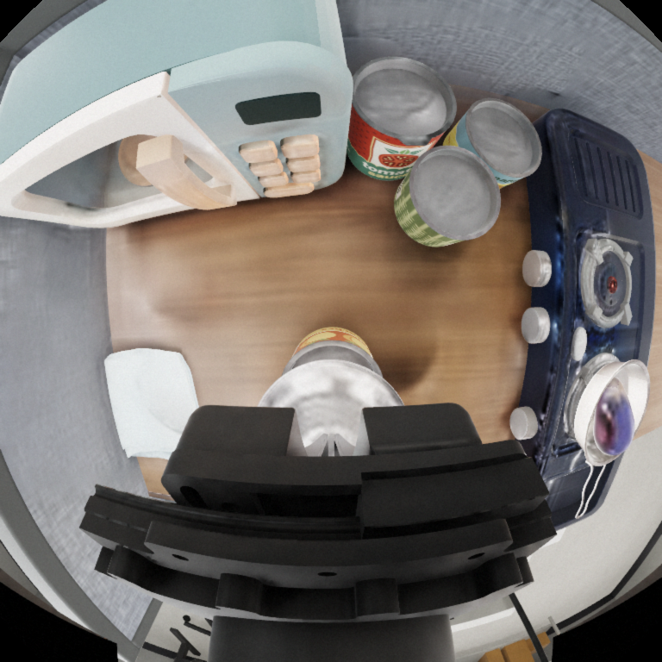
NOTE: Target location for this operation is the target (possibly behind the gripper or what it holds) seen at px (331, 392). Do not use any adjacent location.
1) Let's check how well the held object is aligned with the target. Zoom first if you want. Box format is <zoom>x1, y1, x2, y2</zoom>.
<zoom>130, 290, 400, 560</zoom>
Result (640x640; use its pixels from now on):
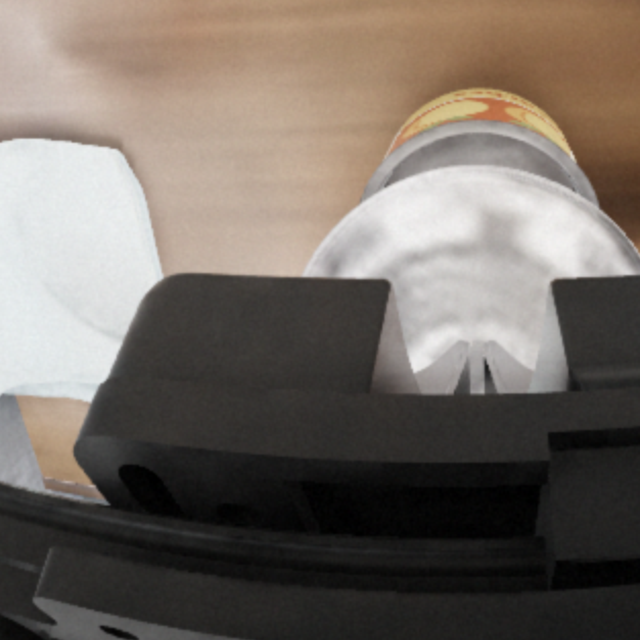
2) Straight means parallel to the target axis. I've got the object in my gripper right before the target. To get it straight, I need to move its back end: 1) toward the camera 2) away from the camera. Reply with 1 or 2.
2
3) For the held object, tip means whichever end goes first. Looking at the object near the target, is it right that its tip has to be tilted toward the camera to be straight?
Yes
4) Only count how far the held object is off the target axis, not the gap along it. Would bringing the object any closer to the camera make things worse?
No
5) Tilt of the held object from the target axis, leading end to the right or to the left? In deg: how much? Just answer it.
Left, 1 degree
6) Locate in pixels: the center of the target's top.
[478, 242]
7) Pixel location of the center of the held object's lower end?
[479, 356]
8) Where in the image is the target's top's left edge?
[352, 239]
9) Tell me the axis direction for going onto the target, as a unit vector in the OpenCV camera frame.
[0.01, -0.17, 0.99]
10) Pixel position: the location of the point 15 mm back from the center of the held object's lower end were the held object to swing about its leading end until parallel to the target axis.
[478, 389]
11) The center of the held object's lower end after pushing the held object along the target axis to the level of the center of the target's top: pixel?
[479, 323]
